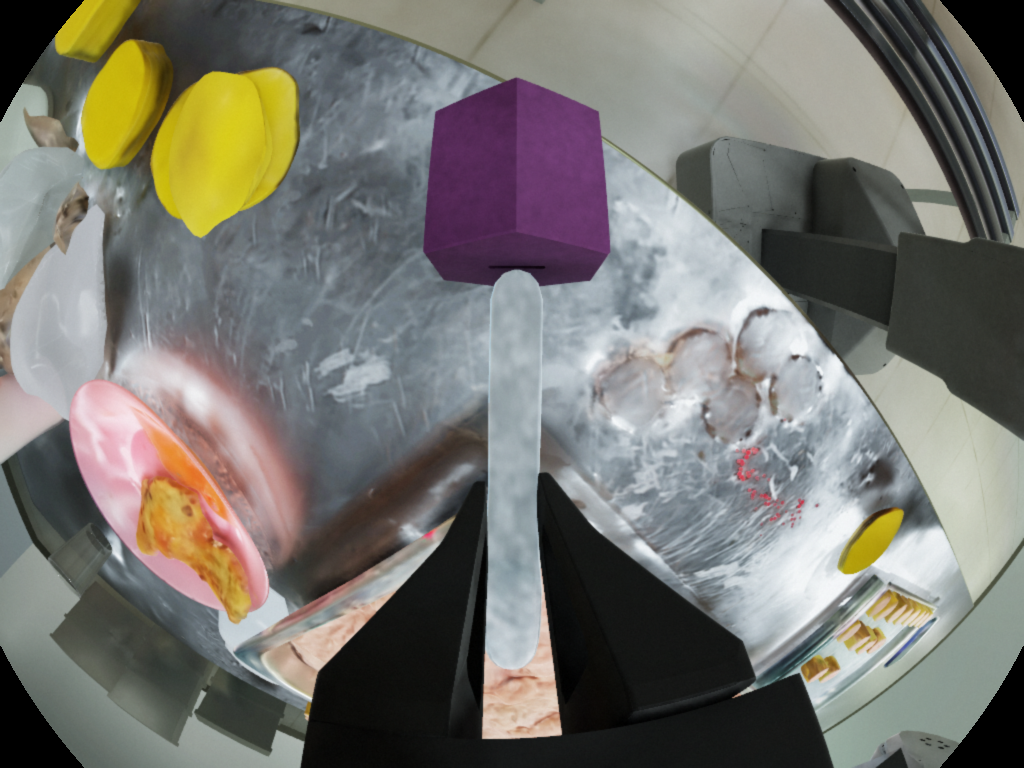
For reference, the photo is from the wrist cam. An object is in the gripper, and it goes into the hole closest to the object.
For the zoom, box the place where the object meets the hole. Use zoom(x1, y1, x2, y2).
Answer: zoom(390, 170, 660, 440)
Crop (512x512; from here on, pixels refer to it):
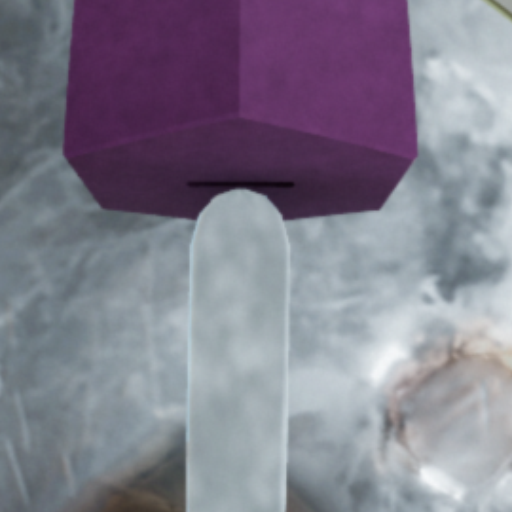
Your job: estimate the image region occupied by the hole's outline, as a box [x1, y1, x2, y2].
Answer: [185, 181, 296, 187]
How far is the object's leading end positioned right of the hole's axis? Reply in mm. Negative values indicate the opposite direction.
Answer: 0.0
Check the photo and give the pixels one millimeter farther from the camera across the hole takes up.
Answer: 1.8
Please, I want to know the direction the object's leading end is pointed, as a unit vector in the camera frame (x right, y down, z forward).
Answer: [0.02, -1.00, 0.01]
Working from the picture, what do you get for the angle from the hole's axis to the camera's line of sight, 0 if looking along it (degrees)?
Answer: 73 degrees
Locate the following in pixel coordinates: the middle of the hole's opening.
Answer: [240, 184]
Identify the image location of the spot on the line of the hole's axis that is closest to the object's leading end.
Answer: [240, 186]
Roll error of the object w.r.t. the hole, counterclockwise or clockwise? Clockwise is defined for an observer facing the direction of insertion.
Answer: counterclockwise
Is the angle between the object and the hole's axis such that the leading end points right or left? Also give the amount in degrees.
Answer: right, 1 degree
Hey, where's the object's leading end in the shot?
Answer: [240, 190]
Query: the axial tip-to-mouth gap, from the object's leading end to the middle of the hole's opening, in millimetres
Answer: 0.4 mm
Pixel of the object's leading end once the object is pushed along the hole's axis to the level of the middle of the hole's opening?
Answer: [240, 188]
